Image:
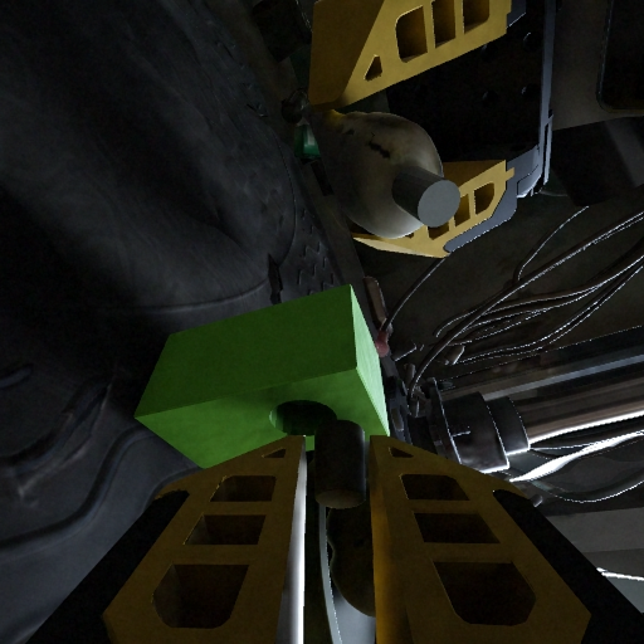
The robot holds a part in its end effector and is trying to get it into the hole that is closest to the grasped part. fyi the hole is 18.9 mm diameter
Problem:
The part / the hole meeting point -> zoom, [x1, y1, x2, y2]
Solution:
[240, 360, 450, 570]
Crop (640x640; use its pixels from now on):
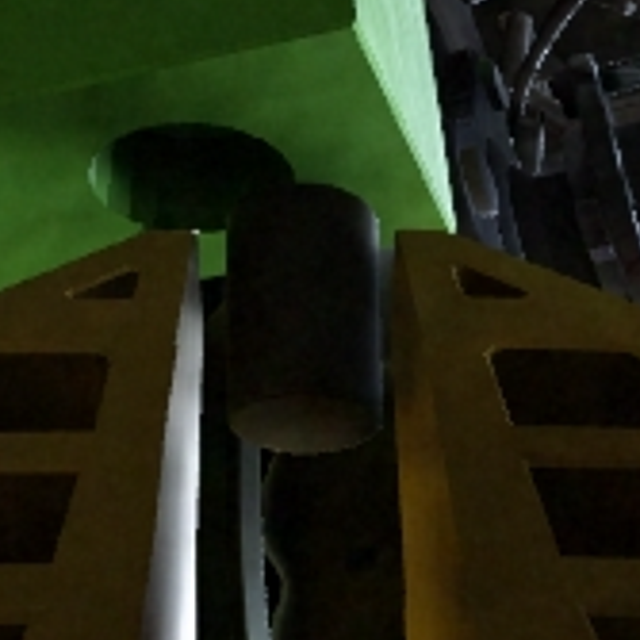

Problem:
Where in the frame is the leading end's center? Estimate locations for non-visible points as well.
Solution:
(301, 220)

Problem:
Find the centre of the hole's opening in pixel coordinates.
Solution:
(192, 181)

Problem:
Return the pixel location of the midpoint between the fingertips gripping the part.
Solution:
(295, 264)

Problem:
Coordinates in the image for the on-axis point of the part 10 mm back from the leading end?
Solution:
(302, 327)

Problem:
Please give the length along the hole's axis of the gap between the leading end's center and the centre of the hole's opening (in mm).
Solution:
3.1

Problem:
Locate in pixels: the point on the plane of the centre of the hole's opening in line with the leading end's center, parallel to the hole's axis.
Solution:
(300, 191)

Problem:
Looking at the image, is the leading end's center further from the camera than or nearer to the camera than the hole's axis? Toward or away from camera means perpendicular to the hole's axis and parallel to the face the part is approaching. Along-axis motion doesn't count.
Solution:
further

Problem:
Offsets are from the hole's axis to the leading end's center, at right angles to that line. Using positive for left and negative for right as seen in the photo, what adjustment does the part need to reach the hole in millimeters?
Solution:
+10.1 mm

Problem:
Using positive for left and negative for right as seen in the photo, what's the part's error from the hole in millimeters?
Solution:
-10.1 mm

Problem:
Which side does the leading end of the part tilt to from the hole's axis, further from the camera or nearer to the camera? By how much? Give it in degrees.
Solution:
1° further

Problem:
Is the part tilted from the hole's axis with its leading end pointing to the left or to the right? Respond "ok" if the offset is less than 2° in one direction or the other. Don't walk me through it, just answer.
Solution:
ok

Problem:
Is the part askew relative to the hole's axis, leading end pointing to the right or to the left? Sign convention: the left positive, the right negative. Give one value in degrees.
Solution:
-1
